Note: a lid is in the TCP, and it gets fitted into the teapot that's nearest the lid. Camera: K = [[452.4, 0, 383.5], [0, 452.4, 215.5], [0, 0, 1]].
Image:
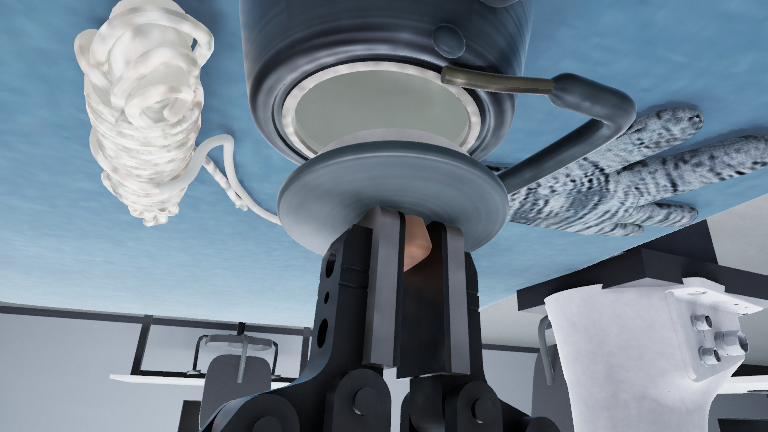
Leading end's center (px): (392, 184)
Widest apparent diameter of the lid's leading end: 172 px
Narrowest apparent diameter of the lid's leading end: 98 px

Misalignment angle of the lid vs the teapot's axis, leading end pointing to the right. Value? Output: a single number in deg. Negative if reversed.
-1
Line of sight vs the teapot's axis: 56°
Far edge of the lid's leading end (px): (390, 225)
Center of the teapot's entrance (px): (381, 131)
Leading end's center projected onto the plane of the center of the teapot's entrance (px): (393, 127)

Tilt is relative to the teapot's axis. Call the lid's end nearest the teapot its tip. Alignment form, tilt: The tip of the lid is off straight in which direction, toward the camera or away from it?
The tip is off straight by 7° away from the camera.

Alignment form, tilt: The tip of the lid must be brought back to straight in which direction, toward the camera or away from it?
The tip must be brought back 7° toward the camera.
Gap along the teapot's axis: 19 mm

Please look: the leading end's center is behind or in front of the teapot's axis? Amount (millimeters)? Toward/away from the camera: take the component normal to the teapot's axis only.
2 mm in front

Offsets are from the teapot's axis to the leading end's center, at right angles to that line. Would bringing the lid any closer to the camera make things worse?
Yes
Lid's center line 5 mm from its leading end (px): (392, 198)
